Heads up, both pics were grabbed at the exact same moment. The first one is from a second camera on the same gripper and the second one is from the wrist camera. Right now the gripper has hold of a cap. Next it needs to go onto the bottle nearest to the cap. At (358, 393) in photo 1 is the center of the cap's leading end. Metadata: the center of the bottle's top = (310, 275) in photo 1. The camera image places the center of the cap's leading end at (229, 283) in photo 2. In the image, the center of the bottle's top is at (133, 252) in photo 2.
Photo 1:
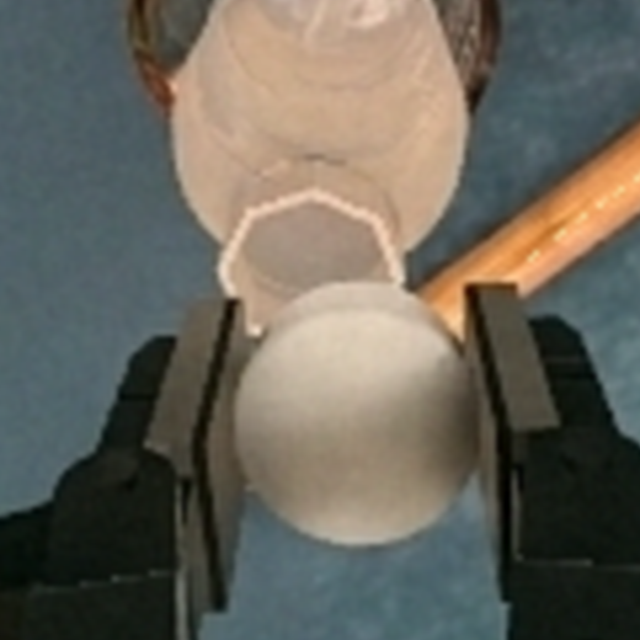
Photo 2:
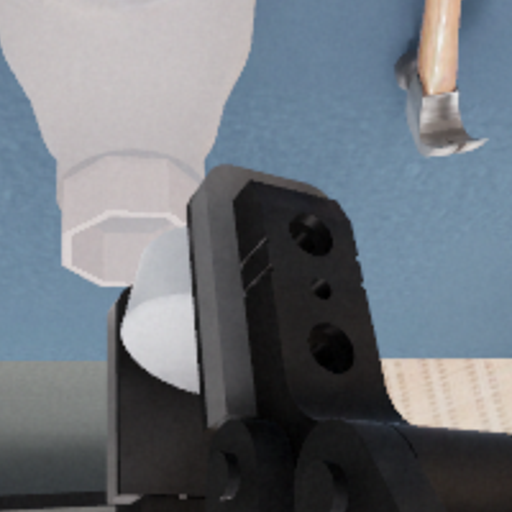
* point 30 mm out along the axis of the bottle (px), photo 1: (303, 395)
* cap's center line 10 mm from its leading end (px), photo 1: (357, 417)
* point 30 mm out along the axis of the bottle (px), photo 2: (138, 424)
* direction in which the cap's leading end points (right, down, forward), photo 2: [0.14, -0.80, 0.58]
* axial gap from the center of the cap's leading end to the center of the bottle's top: 6 mm
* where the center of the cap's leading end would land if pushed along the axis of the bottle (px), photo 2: (225, 250)
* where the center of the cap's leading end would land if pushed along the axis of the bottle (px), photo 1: (357, 368)
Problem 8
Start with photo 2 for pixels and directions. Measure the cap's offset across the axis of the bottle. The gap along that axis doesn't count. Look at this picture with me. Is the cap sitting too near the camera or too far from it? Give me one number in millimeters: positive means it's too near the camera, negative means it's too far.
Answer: -1 mm
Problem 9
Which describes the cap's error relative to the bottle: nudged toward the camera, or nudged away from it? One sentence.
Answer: It's nudged away from the camera.
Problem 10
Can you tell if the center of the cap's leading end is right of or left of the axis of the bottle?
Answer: right
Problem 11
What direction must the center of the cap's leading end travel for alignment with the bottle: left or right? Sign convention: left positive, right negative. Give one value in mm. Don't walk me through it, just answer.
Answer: +16
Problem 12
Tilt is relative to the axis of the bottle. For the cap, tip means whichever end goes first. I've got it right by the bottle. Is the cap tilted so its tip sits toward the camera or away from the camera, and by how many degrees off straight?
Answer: Tip away from the camera, 6°
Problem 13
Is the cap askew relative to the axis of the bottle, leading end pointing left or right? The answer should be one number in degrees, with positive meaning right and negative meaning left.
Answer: +14
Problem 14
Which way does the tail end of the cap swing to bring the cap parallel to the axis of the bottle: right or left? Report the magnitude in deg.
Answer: 14 degrees right
